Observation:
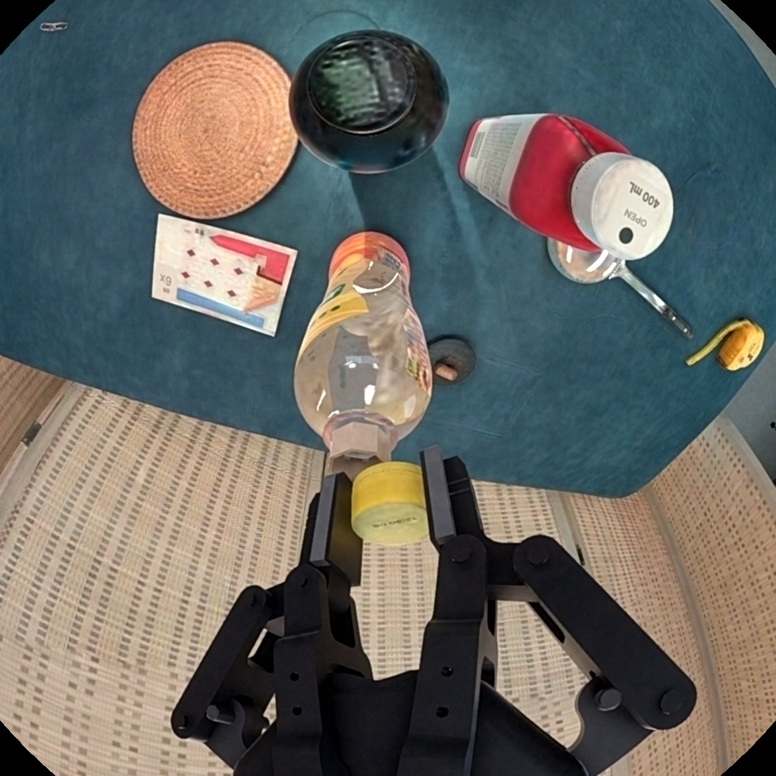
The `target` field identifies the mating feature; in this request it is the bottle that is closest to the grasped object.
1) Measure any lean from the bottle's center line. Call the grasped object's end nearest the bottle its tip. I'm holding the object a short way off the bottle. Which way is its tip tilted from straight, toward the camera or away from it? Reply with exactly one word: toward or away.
away
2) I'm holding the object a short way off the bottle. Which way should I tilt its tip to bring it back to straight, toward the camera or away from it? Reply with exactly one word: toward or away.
toward
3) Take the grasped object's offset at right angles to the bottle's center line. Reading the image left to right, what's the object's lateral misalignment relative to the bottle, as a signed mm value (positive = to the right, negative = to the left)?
+13.2 mm
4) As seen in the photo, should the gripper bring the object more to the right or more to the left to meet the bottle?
It should bring it more to the left.
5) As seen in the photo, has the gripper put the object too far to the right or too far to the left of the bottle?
It has put it too far to the right.
